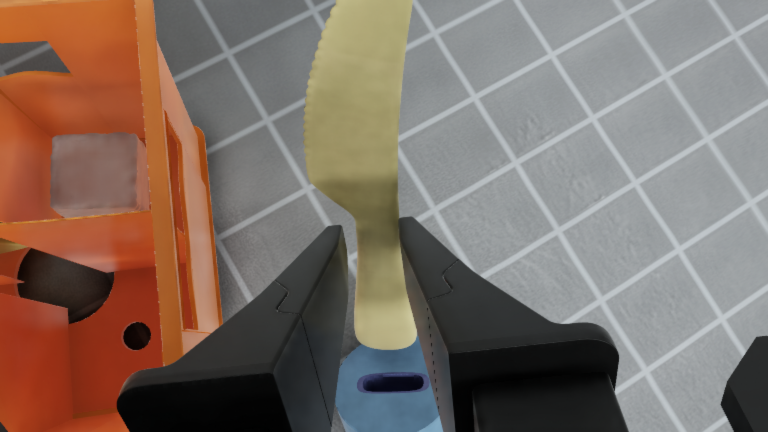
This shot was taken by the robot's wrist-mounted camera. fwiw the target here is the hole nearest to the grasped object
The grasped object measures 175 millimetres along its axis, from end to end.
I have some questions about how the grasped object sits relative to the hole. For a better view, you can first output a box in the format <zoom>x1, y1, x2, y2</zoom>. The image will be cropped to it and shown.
<zoom>220, 152, 500, 432</zoom>
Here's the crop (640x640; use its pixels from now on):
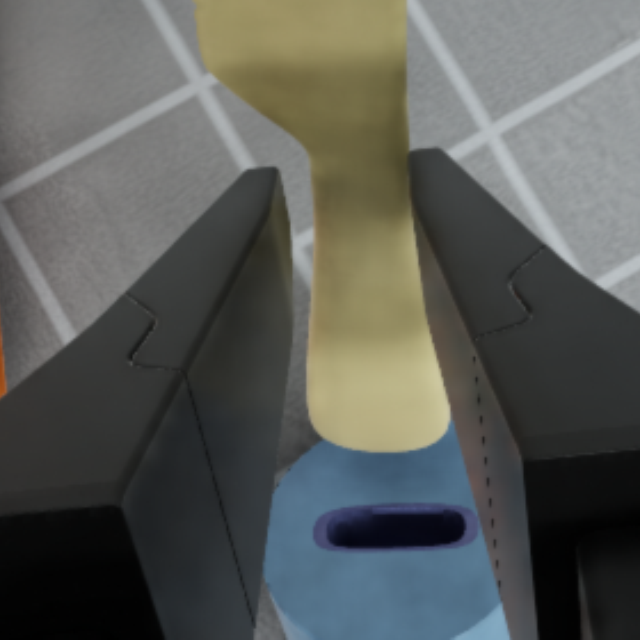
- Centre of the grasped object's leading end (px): (382, 443)
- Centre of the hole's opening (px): (395, 527)
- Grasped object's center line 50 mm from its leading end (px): (368, 309)
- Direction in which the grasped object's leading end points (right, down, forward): [0.04, 0.53, 0.85]
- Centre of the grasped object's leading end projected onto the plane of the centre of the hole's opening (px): (394, 490)
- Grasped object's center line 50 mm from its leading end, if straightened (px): (331, 242)
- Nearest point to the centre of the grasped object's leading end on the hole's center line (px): (383, 480)

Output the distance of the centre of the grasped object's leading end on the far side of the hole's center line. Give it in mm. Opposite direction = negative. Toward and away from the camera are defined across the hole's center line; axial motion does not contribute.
+7.0

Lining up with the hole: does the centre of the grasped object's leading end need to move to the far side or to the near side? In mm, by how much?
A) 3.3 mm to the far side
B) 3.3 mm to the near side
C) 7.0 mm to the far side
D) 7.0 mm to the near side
D

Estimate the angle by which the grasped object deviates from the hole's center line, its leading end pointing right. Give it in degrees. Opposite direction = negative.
-2.9

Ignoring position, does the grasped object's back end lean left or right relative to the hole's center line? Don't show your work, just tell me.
Right

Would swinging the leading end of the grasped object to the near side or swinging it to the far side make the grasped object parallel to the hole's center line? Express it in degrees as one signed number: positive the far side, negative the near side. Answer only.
-14.6

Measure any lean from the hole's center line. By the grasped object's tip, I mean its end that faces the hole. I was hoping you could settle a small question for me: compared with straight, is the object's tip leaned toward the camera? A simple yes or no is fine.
No
